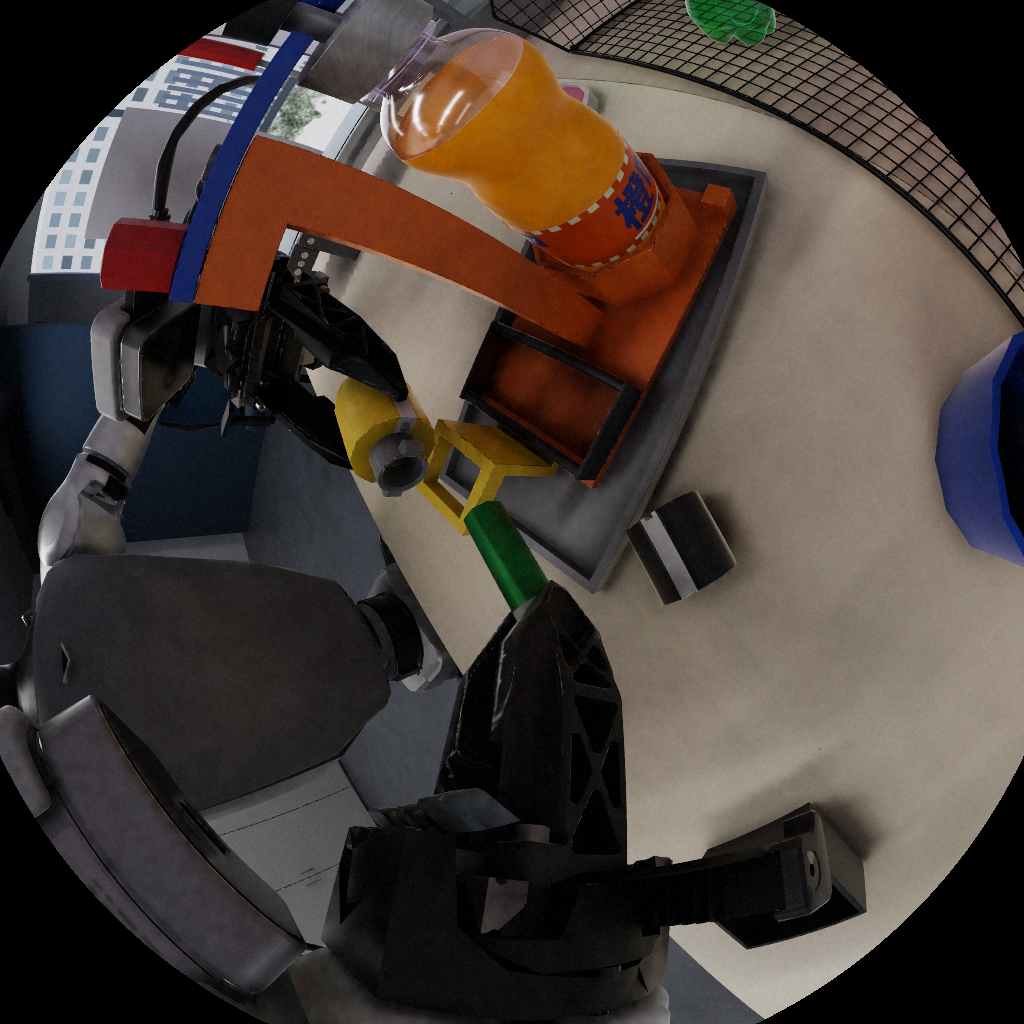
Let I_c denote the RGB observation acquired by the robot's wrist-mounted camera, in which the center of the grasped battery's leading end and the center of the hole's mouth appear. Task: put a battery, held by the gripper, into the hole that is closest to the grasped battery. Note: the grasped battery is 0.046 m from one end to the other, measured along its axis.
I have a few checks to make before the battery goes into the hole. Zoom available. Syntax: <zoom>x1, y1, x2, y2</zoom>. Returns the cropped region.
<zoom>360, 400, 600, 640</zoom>
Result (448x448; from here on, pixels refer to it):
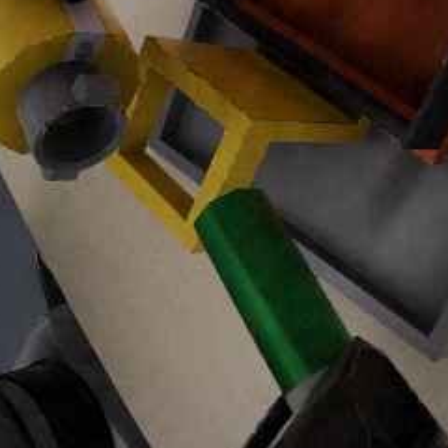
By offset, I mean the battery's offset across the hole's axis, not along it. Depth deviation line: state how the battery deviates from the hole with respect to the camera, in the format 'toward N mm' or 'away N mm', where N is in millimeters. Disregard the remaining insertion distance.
away 4.4 mm
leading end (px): x=228, y=210
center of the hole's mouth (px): x=81, y=139
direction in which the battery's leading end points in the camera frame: [-0.46, -0.76, 0.45]
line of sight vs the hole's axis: 51°
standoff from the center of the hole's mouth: 26.8 mm
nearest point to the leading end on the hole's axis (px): x=130, y=248
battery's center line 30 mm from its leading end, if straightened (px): x=308, y=349
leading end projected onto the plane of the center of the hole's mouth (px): x=170, y=108
